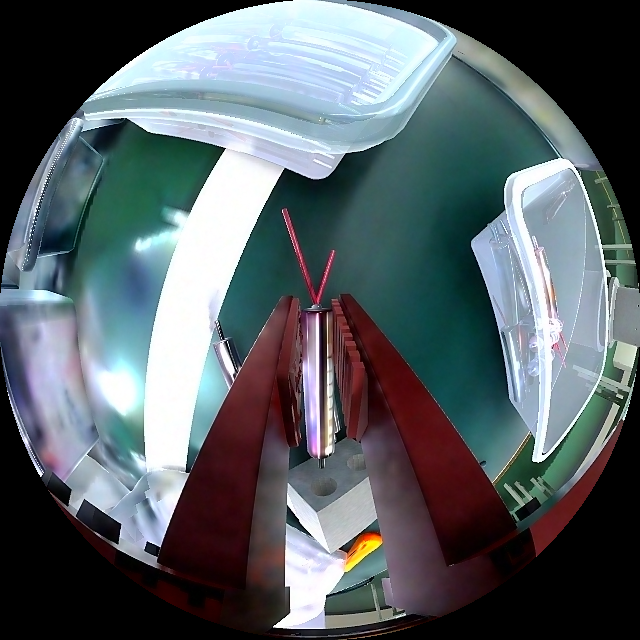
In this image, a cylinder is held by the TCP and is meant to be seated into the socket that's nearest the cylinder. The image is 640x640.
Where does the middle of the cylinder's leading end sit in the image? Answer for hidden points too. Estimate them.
(321, 467)
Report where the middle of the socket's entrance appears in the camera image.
(323, 486)
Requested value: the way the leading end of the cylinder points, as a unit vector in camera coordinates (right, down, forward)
[0.03, 0.99, 0.14]
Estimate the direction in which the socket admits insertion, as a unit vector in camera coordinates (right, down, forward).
[0.13, 0.98, 0.16]
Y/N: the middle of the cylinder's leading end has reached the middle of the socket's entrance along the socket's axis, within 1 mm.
No
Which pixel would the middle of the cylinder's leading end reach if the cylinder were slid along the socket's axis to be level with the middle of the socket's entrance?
(324, 482)
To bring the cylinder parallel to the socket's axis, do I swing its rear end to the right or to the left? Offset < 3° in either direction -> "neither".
Left
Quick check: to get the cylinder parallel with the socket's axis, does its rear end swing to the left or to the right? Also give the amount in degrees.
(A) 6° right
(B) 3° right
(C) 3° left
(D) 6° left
D
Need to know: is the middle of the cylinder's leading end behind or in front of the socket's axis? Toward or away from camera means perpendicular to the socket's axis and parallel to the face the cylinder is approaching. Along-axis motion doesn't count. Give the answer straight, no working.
Behind
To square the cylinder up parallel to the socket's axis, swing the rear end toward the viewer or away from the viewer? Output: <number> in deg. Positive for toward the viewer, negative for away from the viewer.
0
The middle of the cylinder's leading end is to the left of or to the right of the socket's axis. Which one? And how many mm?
Right, 1 mm
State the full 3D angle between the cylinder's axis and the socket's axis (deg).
6°
